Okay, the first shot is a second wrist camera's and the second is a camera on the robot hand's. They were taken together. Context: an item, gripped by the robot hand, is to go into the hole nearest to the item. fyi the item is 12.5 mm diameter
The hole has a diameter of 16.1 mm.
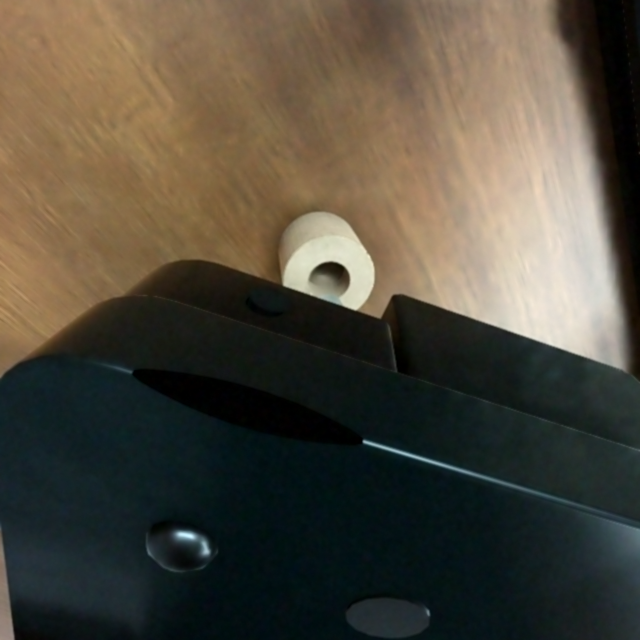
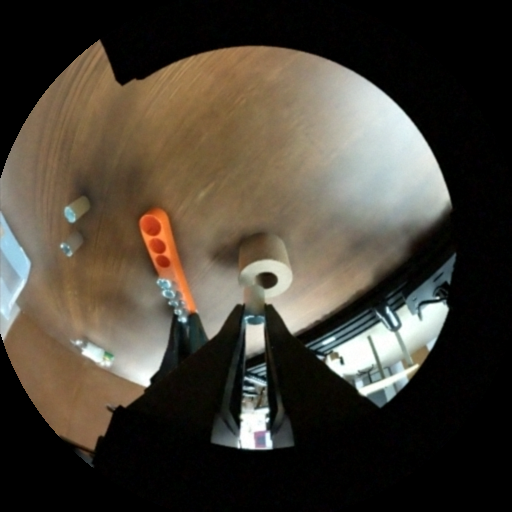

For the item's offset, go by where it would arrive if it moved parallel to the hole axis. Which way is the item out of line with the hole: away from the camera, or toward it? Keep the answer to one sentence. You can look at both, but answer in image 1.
It is out of line away from the camera.
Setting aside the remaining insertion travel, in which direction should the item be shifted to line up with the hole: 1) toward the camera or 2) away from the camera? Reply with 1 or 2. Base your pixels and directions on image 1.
1
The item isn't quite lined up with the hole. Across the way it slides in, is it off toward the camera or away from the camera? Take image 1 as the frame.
away
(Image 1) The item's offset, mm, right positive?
-4.4 mm
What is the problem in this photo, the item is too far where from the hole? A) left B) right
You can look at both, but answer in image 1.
A
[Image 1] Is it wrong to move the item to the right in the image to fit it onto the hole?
No
